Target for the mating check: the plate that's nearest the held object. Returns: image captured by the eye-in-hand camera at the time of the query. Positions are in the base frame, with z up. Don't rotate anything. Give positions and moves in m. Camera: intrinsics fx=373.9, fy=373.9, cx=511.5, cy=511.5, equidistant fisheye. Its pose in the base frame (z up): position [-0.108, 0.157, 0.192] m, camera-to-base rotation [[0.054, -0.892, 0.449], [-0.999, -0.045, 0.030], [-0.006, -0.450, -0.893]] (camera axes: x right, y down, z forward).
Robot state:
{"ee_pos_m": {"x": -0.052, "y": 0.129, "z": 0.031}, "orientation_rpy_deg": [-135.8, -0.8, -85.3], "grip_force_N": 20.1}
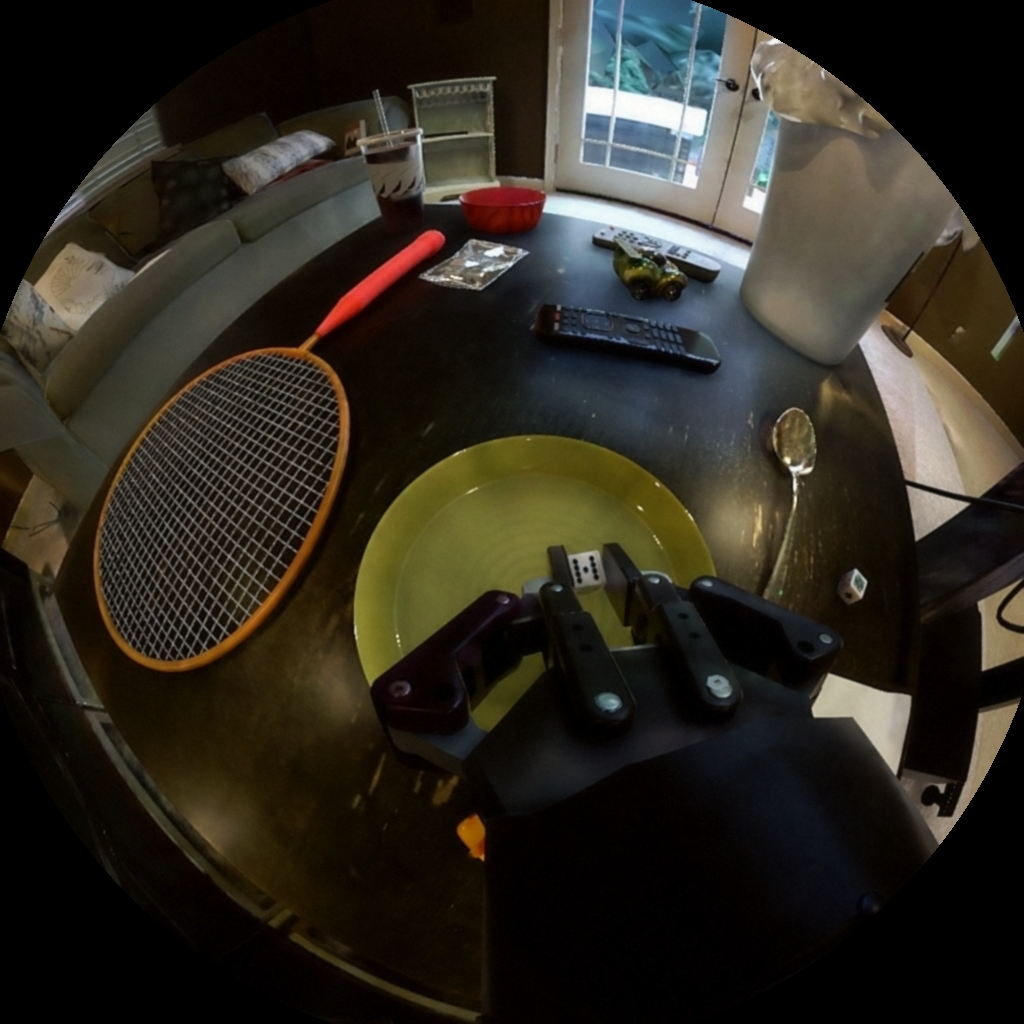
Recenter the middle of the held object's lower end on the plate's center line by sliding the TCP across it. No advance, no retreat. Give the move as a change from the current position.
{"x": -0.007, "y": 0.017, "z": 0.000}
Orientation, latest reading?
[-135.8, -0.8, -85.3]
